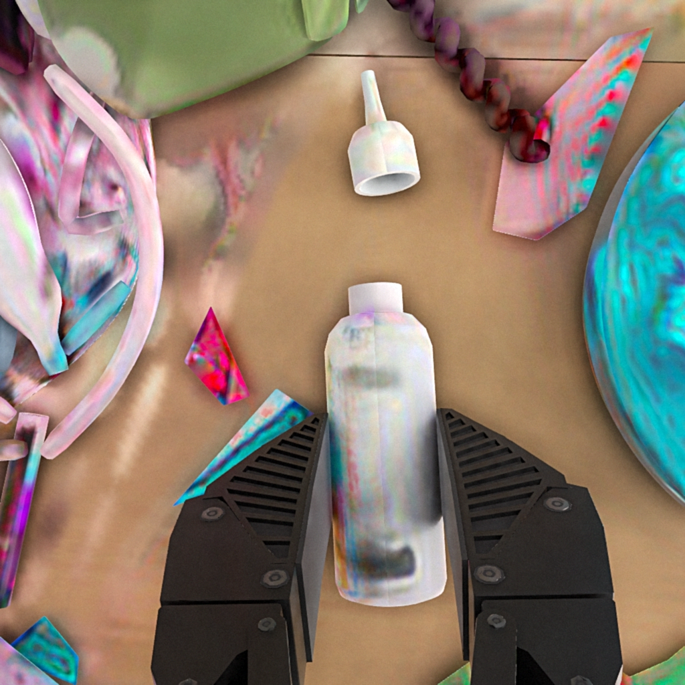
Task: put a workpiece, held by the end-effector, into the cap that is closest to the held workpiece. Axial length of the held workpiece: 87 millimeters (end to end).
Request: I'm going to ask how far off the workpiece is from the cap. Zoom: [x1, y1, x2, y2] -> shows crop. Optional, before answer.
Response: [190, 100, 550, 460]
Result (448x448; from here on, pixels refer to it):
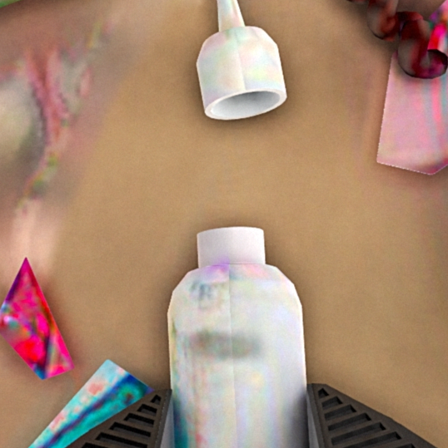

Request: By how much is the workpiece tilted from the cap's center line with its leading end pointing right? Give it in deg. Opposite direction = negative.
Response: +7

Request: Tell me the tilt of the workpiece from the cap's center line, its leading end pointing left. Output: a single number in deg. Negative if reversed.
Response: -7

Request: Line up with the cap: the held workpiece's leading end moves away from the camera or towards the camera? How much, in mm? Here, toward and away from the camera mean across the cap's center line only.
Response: 2.1 mm away

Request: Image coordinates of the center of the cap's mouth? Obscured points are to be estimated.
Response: [245, 104]

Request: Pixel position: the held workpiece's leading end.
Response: [230, 233]

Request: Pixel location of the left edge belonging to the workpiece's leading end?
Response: [197, 235]

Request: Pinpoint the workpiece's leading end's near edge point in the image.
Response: [228, 227]

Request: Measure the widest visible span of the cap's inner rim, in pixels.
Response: 70

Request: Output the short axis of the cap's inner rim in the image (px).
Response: 23

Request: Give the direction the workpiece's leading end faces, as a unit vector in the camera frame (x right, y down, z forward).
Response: [-0.05, -0.99, 0.10]

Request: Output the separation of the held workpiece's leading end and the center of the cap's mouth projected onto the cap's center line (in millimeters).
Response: 30.5

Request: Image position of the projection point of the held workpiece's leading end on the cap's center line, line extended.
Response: [268, 227]

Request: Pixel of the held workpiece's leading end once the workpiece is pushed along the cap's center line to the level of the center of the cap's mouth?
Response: [208, 109]

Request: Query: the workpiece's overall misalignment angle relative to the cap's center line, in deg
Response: 7
